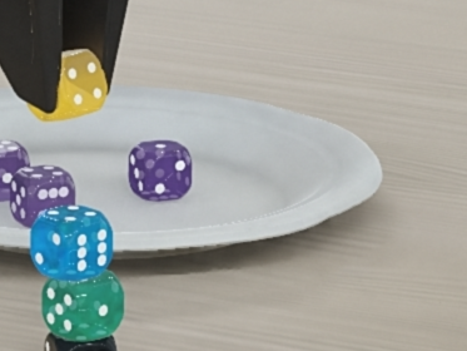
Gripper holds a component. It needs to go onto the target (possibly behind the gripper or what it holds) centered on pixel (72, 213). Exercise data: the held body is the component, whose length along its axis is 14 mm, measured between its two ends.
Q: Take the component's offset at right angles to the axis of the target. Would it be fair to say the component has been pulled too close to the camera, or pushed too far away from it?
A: pushed
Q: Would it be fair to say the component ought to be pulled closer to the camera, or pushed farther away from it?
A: pulled
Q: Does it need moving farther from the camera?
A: No.
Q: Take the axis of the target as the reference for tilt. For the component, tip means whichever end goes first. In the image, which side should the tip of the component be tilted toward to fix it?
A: Left
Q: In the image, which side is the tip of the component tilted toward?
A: Right
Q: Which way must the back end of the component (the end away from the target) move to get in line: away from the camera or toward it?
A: Toward it
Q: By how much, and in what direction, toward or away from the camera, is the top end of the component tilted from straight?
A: 8° away from the camera
